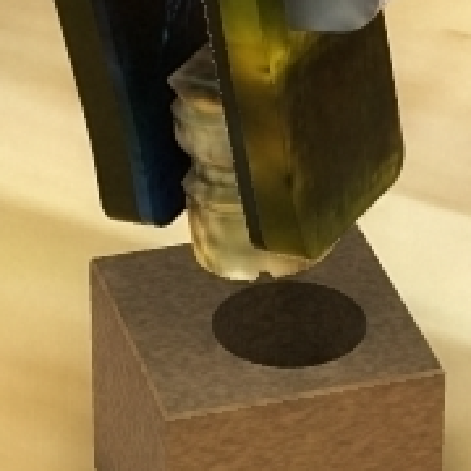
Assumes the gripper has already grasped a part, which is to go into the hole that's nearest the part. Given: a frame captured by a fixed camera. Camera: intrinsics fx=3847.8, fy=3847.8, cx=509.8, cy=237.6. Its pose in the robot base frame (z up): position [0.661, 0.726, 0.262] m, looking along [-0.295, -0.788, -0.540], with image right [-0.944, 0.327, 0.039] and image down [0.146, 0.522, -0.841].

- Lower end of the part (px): [268, 249]
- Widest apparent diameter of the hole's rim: 155 px
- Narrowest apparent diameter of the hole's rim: 87 px
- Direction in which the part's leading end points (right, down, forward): [0.12, 0.86, 0.50]
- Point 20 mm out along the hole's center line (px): [291, 166]
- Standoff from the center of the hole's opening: 12.4 mm
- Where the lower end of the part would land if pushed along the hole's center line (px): [268, 347]
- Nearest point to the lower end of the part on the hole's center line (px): [290, 226]
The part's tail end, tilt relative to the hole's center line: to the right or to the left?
Left
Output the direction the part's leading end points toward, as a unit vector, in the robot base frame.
[-0.14, 0.09, -0.99]
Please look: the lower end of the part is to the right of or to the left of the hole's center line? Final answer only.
Left
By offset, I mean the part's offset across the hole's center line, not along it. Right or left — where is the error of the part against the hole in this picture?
Left
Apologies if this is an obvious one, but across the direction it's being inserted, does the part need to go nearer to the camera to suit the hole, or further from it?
further
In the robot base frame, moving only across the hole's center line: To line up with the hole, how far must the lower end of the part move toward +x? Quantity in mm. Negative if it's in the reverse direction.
-3.5
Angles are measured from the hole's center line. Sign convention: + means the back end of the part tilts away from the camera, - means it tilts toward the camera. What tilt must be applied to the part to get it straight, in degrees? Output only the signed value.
-3
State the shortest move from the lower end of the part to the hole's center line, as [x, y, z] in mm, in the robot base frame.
[-3.5, -3.7, 0.0]
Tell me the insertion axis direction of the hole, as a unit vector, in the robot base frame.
[0.00, 0.00, -1.00]
